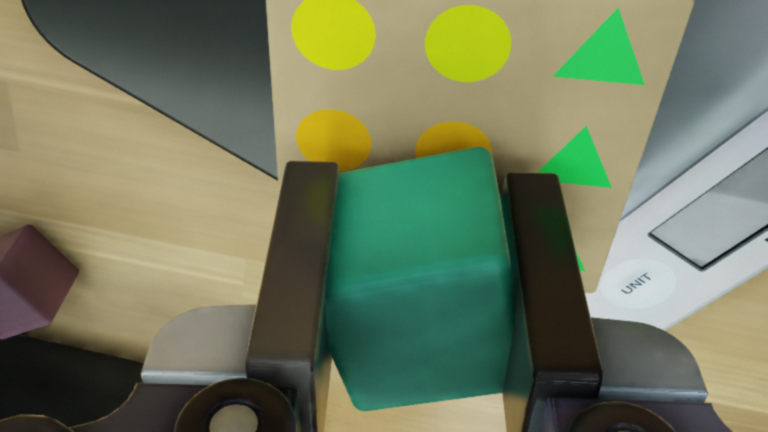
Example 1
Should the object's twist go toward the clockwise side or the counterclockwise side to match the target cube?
clockwise
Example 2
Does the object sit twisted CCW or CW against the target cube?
It sits twisted 17° CCW.
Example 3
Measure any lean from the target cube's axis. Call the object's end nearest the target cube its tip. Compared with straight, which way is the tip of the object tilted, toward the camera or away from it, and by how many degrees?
Away from the camera, 2°
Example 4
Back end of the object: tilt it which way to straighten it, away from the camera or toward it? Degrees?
Away from the camera, 2°
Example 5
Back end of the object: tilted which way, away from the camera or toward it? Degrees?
Toward the camera, 2°
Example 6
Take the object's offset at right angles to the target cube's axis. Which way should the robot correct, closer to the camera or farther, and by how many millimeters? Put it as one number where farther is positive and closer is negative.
-9.8 mm
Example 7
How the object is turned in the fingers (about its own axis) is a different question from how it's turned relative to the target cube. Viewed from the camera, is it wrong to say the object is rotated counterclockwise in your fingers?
No
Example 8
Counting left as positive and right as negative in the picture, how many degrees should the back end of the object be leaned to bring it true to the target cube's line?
5°
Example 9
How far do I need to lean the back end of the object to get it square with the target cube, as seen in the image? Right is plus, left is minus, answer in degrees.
-5°
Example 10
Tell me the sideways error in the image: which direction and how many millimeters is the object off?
Left, 4.2 mm
